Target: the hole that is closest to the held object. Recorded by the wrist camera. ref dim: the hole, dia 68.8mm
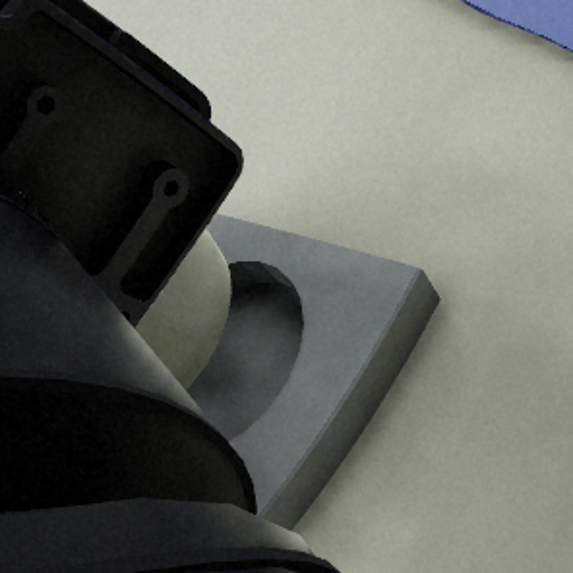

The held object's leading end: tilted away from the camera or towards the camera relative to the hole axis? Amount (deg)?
Towards, 5.4°
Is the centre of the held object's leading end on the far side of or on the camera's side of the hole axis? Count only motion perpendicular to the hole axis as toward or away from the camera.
Far side
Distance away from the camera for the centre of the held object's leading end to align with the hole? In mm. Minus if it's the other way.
-13.3
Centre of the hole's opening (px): x=207, y=353
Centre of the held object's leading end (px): x=165, y=327
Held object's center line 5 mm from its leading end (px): x=153, y=320
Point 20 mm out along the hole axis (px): x=169, y=322
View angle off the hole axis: 48.1°
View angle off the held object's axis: 58.6°
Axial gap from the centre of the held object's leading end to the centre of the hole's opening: 9.9 mm
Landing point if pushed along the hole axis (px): x=183, y=341
